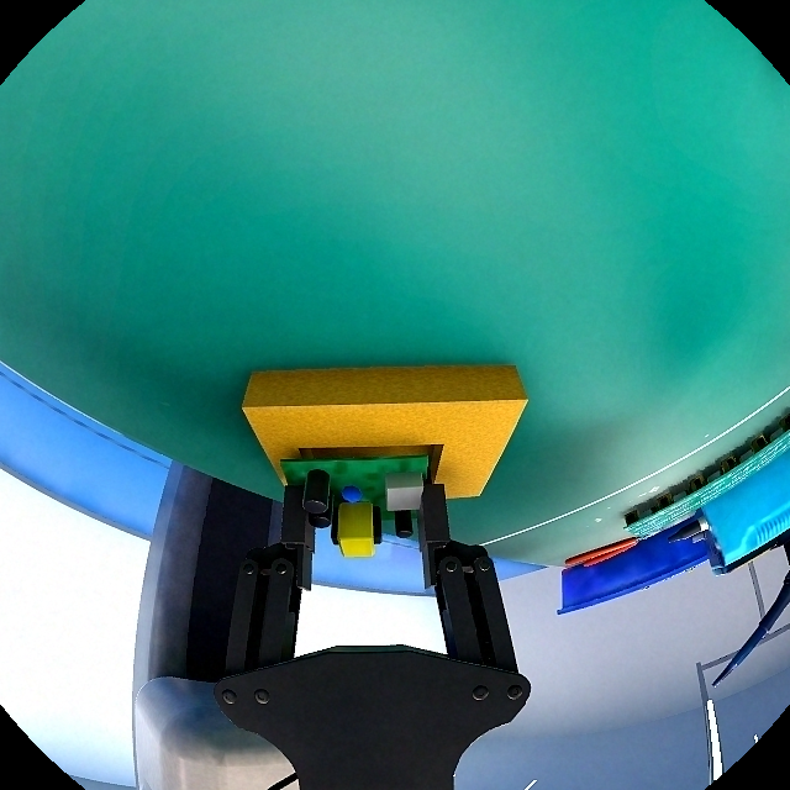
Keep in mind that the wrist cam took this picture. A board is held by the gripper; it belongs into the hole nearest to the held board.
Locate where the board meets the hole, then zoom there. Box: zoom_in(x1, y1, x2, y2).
zoom_in(210, 340, 560, 690)
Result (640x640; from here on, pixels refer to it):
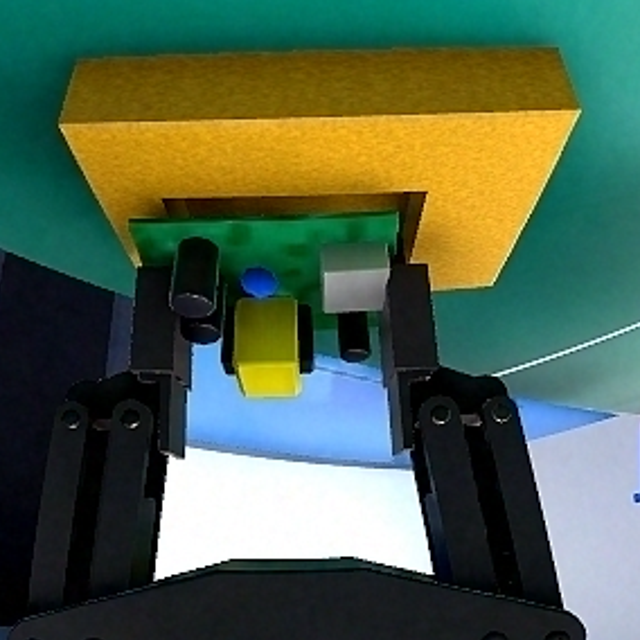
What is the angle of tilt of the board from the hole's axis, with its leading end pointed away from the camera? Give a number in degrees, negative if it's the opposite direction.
+13
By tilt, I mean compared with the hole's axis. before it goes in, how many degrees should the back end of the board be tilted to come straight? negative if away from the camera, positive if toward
-13°
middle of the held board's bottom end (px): (269, 277)
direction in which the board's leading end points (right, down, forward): [-0.06, -0.60, 0.80]
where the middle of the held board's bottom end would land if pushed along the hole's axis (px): (269, 238)
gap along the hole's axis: 8.7 mm
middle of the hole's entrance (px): (297, 242)
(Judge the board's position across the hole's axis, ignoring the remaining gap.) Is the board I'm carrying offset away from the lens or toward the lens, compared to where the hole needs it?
It's offset toward the lens.
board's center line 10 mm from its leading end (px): (268, 320)
